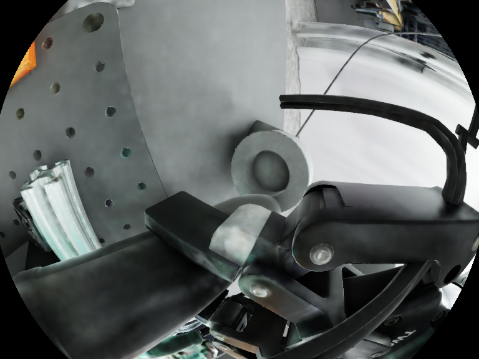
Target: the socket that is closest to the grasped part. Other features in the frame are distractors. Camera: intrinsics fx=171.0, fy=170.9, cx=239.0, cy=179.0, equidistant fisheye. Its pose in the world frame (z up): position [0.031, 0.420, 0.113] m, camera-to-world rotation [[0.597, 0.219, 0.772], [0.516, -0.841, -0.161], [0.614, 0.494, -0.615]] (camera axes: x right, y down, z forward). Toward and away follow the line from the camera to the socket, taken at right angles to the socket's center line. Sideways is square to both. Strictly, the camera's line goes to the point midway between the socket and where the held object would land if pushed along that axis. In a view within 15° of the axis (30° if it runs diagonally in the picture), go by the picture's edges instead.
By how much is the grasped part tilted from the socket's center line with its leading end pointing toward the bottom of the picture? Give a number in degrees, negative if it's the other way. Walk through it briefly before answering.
Leading end at (266, 209)
50 mm back along its center line: (227, 237)
If it were straight, that would be at (229, 245)
The difference has a component of 7.7 px toward the top of the picture
At about 1.78 px/mm, that's 7.7 / 1.78 = 4.3 mm
Its rear end leans asin(4.3 / 50) = 5° that way, so its leading end points toward the bottom of the picture
So: 5

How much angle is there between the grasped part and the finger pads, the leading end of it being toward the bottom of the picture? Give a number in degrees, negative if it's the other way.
1

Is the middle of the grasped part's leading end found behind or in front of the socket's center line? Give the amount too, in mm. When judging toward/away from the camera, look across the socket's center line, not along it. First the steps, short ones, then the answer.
Leading end at (266, 209), socket at (266, 174)
Gap along the axis ≈ 6.0 mm
Pushed straight in, it lands at (269, 206)
Its miss has a component of 18.1 px away from the viewer
Scale that way ≈ 1.1 px/mm
Offset = 18.1 / 1.1 = 16.5 mm
So: behind, 16.5 mm

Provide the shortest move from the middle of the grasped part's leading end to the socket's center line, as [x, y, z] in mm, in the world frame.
[-12.7, 21.2, -11.7]

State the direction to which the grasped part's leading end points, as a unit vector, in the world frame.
[0.93, 0.29, -0.24]

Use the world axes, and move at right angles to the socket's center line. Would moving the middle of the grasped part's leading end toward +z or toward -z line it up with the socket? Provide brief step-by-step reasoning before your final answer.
Move toward the bottom of the picture ≈ -21.8 mm, along [0.41, -0.31, 0.86]
Move away from the viewer ≈ -16.5 mm, along [0.22, -0.88, -0.43]
z: -21.8 × 0.86 + -16.5 × -0.43 = -11.7 mm
So: -z

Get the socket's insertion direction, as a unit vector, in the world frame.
[0.88, 0.37, -0.30]

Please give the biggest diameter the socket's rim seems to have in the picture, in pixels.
48 px

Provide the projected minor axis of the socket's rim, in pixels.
42 px

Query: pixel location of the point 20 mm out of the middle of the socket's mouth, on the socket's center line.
(254, 181)

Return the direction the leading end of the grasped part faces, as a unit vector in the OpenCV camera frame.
[0.55, -0.16, 0.82]

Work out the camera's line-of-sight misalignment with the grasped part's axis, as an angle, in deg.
32°
